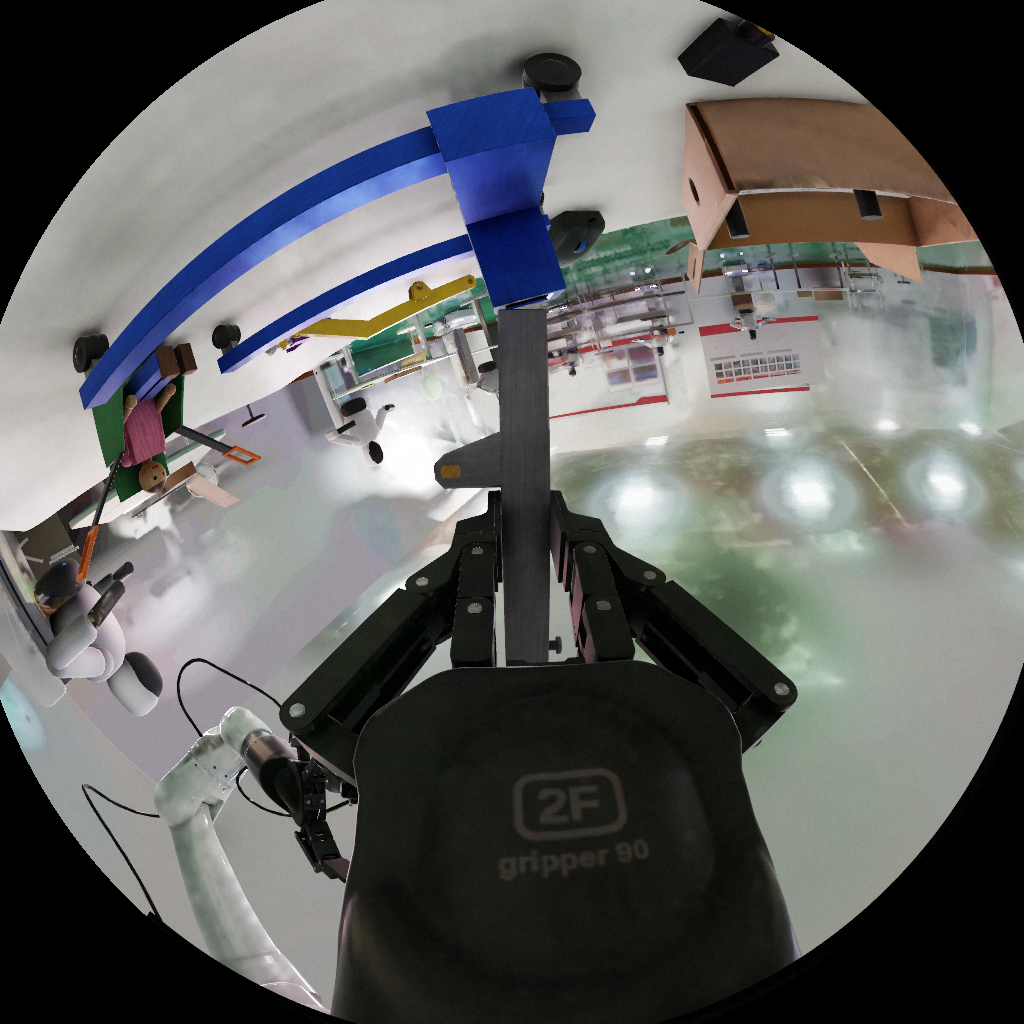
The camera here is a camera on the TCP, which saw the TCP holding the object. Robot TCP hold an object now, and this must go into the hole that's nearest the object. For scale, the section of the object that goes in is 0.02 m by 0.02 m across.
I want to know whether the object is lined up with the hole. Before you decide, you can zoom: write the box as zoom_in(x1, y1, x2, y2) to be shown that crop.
zoom_in(390, 240, 630, 480)
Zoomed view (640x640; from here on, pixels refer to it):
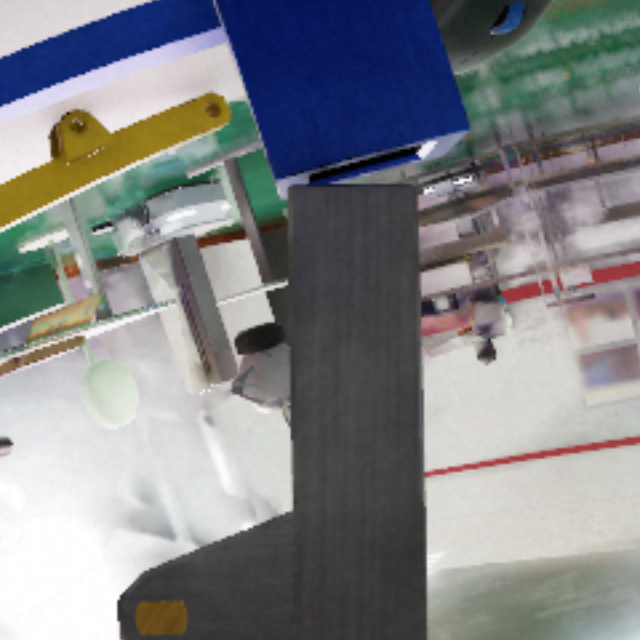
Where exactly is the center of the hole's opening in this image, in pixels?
(367, 165)
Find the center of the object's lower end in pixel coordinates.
(349, 203)
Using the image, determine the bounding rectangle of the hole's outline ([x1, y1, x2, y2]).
[307, 141, 435, 189]
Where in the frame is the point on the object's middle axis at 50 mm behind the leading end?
(356, 502)
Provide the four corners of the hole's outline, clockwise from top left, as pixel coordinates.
(308, 175), (435, 141), (420, 158), (307, 189)
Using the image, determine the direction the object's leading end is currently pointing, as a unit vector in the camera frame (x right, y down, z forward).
[-0.02, -0.98, -0.18]
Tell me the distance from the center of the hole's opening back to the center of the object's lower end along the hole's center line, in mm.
6.4 mm
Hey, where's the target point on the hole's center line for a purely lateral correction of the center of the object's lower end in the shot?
(378, 199)
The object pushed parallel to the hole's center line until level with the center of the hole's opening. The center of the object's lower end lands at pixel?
(338, 167)
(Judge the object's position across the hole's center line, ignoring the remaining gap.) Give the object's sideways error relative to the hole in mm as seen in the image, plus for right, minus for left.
-4.7 mm
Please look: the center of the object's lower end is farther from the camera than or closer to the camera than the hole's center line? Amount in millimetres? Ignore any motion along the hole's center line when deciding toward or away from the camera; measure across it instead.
Can't tell exactly from this view: somewhere between 22.0 mm closer and 3.0 mm closer. I'd look again from closer, or from another side.
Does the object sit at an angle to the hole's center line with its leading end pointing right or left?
right
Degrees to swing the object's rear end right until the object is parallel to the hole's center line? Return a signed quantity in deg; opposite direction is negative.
14
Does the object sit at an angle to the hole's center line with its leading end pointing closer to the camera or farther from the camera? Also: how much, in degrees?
farther, 16 deg
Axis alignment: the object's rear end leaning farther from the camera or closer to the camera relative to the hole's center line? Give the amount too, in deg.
closer, 16 deg
